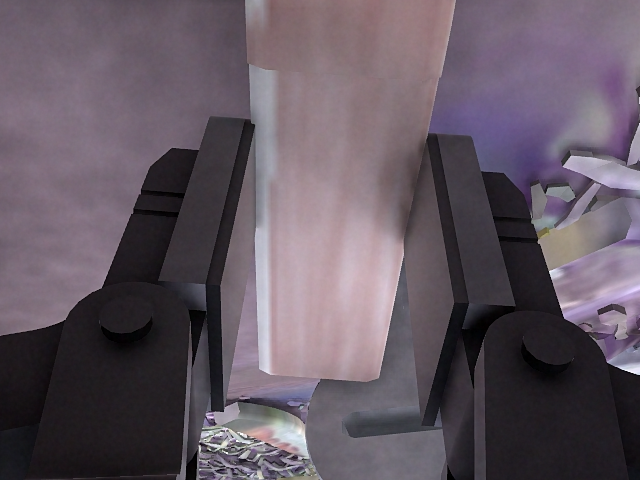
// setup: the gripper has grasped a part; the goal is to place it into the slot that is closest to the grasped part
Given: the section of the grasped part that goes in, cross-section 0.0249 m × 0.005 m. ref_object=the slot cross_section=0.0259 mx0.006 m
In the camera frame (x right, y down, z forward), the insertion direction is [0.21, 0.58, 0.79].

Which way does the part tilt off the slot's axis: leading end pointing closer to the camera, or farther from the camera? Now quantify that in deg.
0 degrees
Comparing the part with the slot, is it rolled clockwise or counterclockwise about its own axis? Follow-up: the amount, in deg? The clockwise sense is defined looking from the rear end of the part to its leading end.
4 degrees clockwise
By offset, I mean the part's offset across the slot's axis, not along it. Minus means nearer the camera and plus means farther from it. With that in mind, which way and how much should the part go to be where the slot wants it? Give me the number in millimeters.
-9.9 mm
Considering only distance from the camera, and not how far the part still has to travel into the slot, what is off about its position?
It is too far from the camera
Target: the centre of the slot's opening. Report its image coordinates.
(399, 420)
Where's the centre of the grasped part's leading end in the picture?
(319, 367)
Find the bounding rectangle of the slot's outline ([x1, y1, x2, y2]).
[341, 403, 459, 437]
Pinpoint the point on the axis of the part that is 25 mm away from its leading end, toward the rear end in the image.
(325, 295)
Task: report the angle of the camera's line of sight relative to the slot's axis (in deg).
23
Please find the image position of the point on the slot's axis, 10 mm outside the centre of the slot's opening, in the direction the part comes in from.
(393, 401)
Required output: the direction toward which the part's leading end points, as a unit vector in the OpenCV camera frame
[-0.05, 0.66, 0.75]
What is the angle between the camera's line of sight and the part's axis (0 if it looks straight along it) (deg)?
32
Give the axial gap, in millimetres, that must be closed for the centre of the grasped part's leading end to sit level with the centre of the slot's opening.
17.4 mm
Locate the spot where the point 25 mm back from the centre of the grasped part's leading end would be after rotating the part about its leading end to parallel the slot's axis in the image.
(290, 307)
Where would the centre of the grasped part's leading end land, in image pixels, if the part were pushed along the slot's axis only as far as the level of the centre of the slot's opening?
(335, 401)
